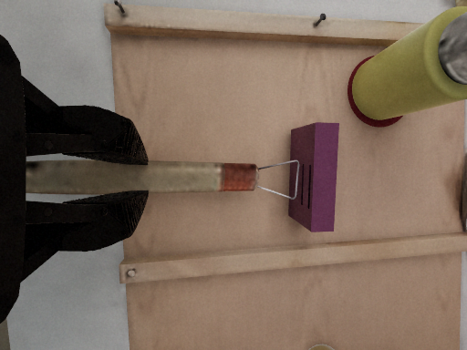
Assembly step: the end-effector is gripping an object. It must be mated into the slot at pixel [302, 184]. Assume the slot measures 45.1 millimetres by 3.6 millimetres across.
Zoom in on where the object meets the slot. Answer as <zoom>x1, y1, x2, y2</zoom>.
<zoom>160, 90, 360, 290</zoom>
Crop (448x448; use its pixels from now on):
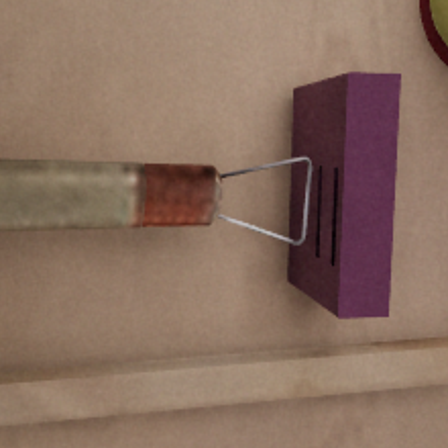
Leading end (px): [308, 201]
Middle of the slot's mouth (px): [319, 212]
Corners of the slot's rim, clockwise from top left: [319, 165], [322, 165], [318, 259], [315, 257]
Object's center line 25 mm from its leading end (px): [264, 201]
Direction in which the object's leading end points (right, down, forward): [0.94, 0.00, 0.34]
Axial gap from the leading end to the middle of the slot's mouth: 3.5 mm
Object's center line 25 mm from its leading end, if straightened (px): [259, 201]
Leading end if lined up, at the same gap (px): [312, 212]

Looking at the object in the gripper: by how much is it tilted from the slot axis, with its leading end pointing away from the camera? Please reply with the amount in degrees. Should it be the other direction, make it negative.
12

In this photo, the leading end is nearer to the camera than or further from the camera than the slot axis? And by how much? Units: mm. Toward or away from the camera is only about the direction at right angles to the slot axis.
Unclear from this view: probably between 1.0 mm nearer and 9.0 mm further. I'd look again from closer, or from another side.
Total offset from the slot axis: 6.5 mm
